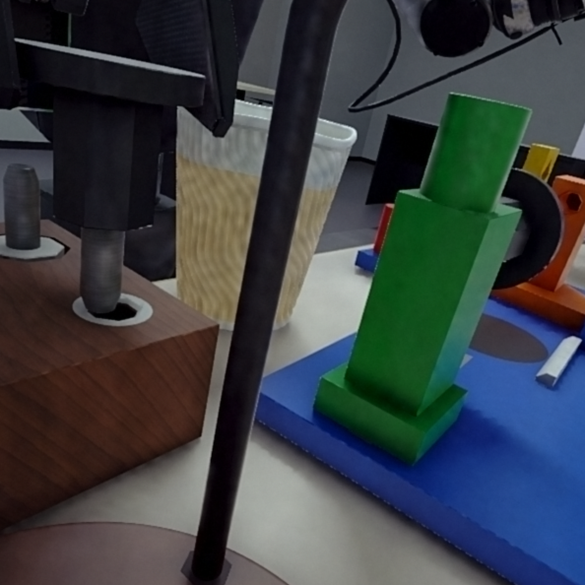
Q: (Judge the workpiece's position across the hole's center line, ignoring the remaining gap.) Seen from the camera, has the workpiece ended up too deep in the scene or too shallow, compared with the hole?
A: Too shallow
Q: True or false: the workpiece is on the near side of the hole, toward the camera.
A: True
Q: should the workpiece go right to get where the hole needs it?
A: yes
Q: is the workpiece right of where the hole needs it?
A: no
